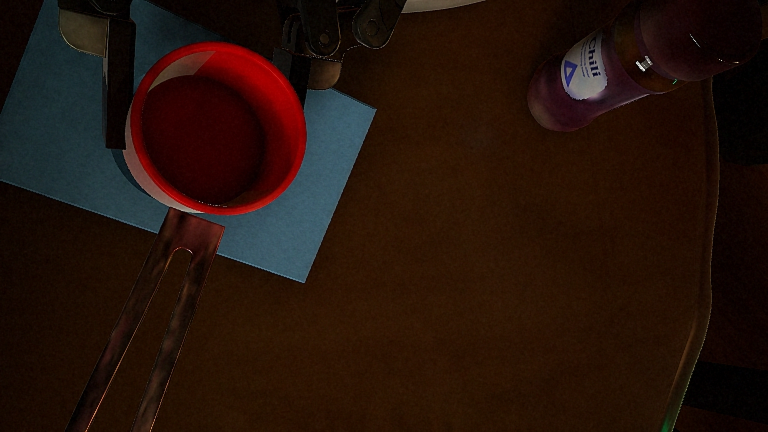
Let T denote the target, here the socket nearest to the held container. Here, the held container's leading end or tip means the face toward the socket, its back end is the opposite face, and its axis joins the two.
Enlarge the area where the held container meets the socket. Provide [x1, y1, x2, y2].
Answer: [50, 20, 330, 300]
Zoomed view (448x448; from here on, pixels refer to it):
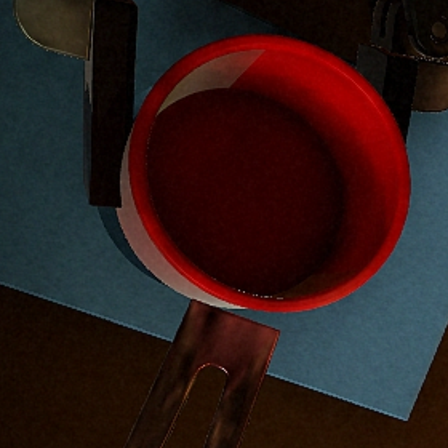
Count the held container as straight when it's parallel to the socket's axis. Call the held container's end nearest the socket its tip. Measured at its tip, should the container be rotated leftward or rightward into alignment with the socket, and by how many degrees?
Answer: Rightward, 15°
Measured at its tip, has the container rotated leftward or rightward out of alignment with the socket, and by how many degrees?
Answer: Leftward, 15°
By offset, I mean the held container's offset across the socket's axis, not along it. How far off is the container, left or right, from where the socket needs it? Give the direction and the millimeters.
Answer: 7 mm right
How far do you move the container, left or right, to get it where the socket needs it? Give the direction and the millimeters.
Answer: 7 mm left
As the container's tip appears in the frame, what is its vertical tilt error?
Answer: Tip tilted down
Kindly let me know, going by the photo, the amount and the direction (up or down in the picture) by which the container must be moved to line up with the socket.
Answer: Up, 1 mm
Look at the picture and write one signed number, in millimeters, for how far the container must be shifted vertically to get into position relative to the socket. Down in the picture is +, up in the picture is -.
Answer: -1 mm
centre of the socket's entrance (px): (215, 188)
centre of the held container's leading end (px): (239, 195)
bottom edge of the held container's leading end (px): (249, 308)
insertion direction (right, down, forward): [-0.28, -0.16, 0.95]
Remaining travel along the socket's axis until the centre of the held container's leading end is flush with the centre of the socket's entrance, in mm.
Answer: Unclear from nearly end-on: about 10 to 33 mm. A side view would help.
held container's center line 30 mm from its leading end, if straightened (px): (230, 200)
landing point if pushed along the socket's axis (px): (245, 192)
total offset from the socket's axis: 7 mm
